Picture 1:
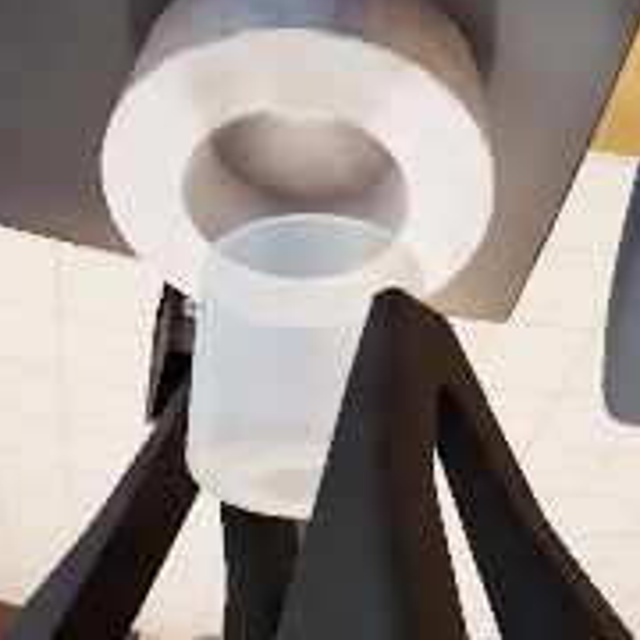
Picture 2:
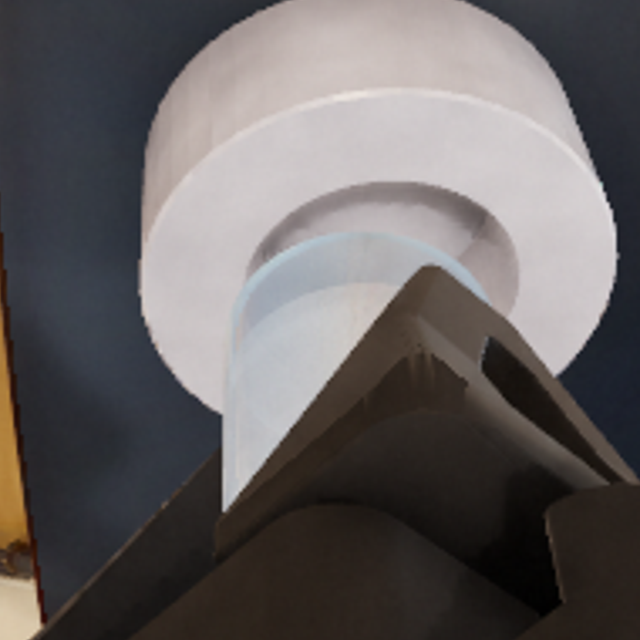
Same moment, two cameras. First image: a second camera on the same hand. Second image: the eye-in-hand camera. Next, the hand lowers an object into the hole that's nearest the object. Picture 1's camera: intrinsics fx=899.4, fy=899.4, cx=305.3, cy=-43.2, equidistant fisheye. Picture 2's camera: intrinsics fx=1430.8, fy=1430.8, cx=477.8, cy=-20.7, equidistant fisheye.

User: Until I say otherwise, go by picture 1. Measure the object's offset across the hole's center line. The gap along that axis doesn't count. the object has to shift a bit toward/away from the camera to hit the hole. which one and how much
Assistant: toward, 3.7 mm

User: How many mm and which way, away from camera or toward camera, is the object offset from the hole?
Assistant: 3.7 mm away from the camera.

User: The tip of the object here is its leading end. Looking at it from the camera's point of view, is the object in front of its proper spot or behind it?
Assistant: behind

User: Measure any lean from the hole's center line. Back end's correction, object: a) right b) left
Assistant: b

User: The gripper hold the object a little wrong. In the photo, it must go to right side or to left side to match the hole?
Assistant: Left side

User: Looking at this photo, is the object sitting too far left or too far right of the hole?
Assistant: It's sitting too far right.

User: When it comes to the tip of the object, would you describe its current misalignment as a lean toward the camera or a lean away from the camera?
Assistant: Toward

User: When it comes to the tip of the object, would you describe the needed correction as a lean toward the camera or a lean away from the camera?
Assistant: Away
